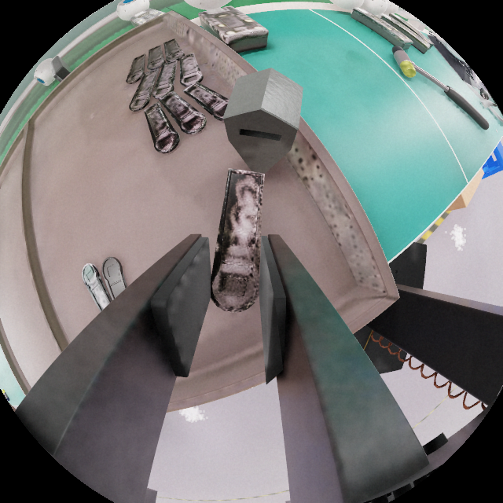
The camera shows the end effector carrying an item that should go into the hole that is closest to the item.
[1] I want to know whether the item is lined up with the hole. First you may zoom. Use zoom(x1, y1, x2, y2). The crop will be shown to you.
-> zoom(130, 110, 360, 340)
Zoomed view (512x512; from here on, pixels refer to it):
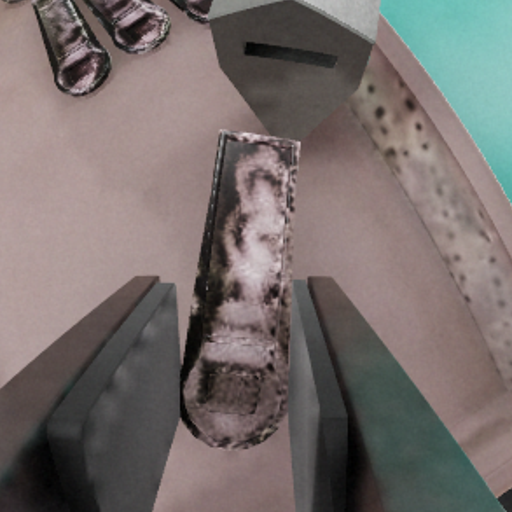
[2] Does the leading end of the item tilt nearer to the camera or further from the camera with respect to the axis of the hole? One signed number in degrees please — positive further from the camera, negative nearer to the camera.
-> 0
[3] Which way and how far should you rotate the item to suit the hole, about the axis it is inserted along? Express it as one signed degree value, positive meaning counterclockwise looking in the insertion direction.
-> +12°
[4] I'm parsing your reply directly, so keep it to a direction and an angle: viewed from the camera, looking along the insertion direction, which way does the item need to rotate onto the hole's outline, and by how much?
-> counterclockwise 12°
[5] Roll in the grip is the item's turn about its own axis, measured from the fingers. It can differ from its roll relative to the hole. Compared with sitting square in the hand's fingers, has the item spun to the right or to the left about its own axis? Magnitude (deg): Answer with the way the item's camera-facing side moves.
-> 10° right
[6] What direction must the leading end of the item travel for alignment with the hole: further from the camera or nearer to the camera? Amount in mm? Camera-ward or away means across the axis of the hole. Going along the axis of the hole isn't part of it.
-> 8.4 mm nearer
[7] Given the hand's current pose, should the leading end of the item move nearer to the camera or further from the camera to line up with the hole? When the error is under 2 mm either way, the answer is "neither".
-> nearer
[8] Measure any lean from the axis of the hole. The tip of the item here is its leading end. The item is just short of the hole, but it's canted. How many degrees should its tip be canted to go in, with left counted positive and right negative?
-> -5°
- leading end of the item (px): (259, 137)
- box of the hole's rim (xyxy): [241, 41, 337, 69]
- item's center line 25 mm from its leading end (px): (244, 273)
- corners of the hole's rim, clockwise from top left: (241, 41), (337, 56), (334, 69), (243, 54)
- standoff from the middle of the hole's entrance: 13.6 mm
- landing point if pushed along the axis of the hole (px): (273, 75)
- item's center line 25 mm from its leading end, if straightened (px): (231, 271)
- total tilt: 5°
